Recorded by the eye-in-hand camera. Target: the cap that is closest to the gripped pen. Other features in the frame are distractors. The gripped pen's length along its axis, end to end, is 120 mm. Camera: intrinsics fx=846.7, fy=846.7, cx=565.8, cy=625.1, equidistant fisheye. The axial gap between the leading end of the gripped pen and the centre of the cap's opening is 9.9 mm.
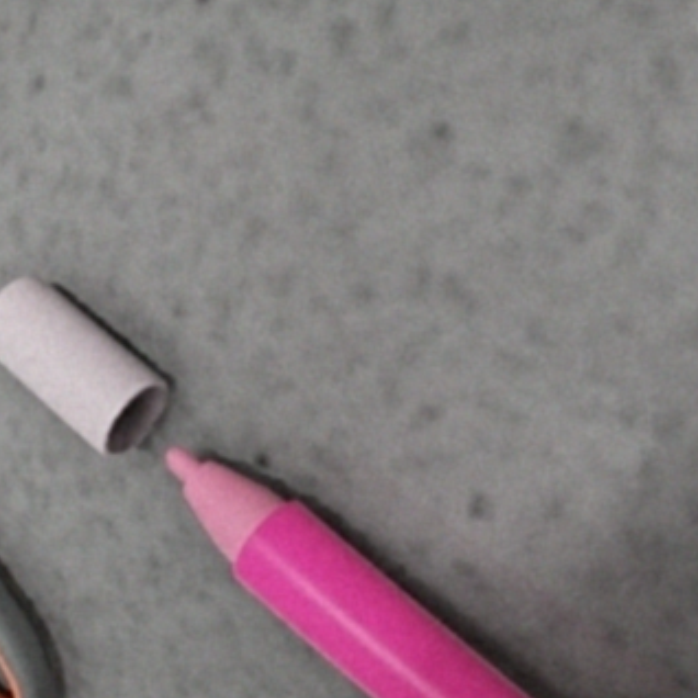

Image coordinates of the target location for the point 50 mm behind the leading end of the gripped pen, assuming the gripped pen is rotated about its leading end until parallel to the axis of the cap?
(401, 641)
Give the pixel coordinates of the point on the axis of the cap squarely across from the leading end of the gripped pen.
(175, 453)
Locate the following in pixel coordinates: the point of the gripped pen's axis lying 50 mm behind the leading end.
(394, 649)
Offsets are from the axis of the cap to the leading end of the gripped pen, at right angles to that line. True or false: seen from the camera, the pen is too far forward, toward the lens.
True
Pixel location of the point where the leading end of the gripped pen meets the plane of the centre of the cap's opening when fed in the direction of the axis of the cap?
(131, 419)
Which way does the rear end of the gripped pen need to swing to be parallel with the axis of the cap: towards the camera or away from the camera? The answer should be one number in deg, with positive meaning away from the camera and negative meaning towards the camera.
4.4
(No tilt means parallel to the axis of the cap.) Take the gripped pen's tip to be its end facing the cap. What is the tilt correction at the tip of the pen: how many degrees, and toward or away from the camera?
4.4° toward the camera
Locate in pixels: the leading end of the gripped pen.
(171, 453)
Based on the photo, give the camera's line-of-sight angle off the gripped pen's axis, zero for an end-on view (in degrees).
64.8°
